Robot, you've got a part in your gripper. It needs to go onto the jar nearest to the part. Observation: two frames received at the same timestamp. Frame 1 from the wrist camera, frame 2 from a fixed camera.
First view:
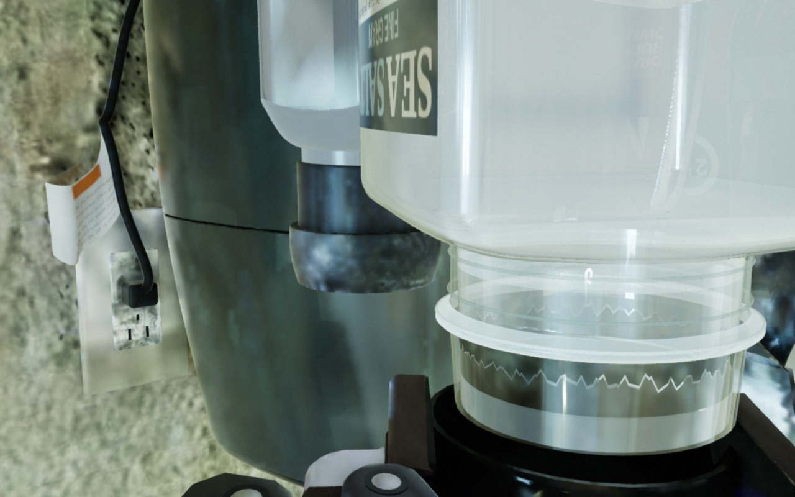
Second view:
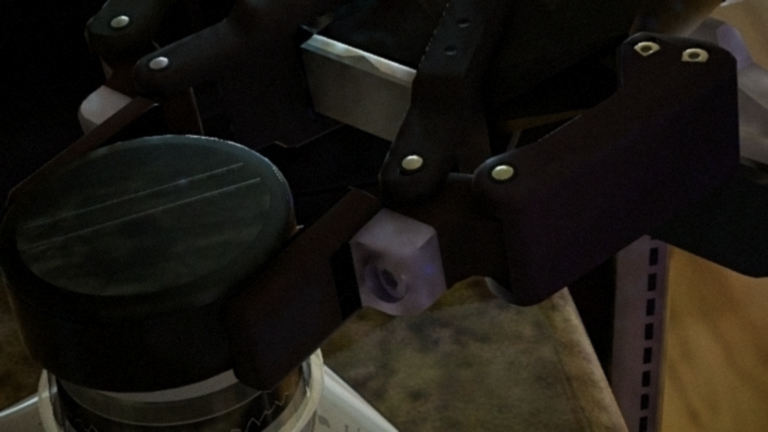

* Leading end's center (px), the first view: x=576, y=420
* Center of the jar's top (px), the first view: x=591, y=402
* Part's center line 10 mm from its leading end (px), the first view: x=571, y=473
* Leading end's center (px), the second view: x=162, y=297
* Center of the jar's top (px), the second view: x=171, y=317
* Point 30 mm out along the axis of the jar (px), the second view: x=151, y=191
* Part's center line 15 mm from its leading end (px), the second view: x=147, y=234
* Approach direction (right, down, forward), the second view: [0.05, 0.78, 0.62]
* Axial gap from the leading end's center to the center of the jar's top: 3.3 mm
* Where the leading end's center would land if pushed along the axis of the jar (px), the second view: x=164, y=310
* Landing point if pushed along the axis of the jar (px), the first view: x=577, y=403

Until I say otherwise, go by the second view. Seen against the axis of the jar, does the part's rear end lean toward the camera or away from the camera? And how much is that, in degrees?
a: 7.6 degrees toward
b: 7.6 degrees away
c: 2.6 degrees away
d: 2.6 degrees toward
c

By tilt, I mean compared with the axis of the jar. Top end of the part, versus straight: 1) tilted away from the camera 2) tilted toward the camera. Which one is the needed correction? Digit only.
2

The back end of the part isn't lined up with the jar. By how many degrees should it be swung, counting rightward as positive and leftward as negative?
+2.8°

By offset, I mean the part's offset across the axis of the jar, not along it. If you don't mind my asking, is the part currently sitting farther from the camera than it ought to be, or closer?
farther

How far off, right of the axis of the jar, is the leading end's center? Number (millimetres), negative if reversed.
-1.2
